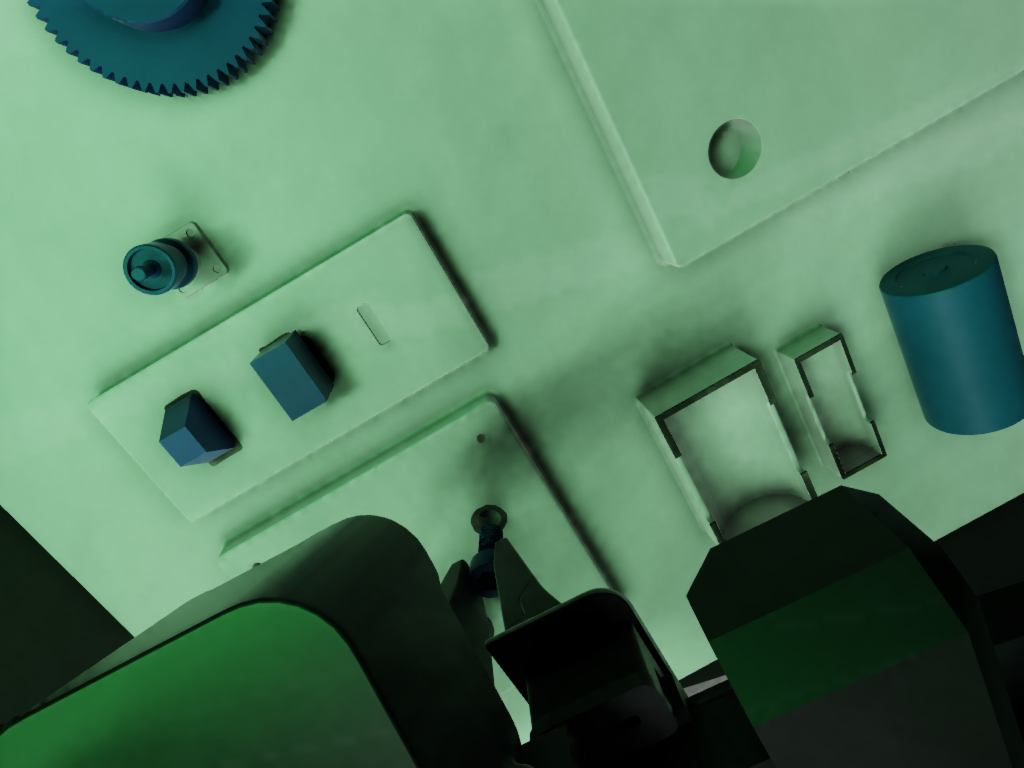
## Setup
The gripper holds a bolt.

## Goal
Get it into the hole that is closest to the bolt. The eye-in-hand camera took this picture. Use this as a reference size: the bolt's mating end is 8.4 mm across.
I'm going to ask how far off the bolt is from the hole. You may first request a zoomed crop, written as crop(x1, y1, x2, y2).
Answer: crop(440, 490, 540, 590)
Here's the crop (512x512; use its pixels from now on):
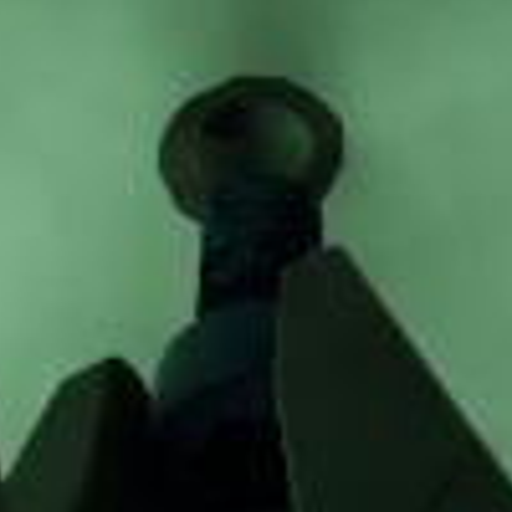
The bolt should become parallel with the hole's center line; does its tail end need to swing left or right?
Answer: Right
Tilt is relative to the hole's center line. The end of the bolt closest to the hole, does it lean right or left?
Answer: It leans right.
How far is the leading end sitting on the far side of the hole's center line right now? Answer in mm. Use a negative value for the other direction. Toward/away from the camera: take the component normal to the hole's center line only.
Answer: 2.5
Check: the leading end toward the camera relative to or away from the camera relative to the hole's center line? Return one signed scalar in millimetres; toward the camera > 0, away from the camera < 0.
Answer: -2.5
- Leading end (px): (262, 221)
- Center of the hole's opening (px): (251, 156)
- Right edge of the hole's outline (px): (314, 144)
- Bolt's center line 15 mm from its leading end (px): (259, 346)
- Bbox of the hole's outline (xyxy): [189, 100, 313, 212]
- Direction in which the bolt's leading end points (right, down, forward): [-0.02, -0.31, 0.95]
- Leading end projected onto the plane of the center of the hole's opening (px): (256, 188)
